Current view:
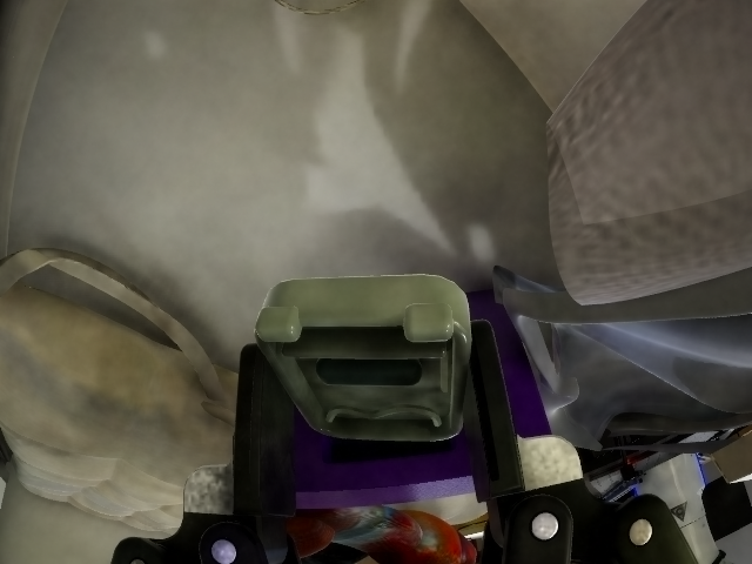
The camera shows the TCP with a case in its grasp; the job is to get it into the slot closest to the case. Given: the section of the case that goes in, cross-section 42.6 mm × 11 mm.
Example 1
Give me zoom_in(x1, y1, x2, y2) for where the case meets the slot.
zoom_in(280, 220, 540, 480)
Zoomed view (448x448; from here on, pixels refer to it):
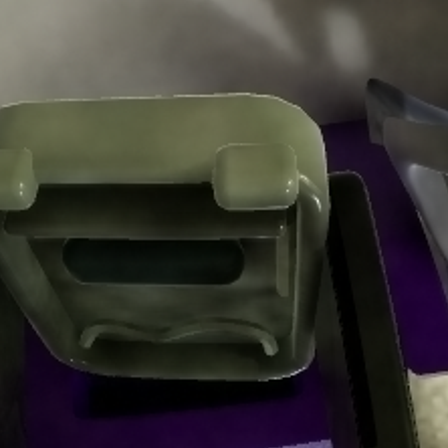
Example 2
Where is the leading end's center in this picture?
[188, 353]
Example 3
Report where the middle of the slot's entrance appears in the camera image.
[185, 380]
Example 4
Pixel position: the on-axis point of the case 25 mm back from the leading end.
[170, 280]
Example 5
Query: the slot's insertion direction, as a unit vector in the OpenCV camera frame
[0.11, 0.68, 0.72]
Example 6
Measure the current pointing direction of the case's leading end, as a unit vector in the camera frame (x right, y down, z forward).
[0.13, 0.71, 0.69]
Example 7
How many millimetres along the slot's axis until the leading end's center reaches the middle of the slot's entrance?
14.3 mm
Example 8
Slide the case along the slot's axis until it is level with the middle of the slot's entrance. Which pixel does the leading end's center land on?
[194, 380]
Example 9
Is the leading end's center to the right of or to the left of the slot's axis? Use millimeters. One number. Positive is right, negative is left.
1.6
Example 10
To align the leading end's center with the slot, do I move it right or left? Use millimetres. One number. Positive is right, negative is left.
-1.6
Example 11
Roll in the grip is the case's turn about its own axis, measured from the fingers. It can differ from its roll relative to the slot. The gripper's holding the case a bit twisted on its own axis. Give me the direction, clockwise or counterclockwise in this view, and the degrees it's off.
Clockwise, 9°
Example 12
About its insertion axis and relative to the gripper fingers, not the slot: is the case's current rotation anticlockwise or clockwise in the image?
clockwise
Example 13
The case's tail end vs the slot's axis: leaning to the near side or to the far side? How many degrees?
3° to the far side
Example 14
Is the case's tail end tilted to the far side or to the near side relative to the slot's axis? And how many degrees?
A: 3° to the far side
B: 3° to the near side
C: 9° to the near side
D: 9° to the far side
A
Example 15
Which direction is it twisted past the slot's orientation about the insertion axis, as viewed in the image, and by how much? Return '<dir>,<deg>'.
clockwise,9
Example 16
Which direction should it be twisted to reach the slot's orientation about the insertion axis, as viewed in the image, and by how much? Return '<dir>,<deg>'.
counterclockwise,9
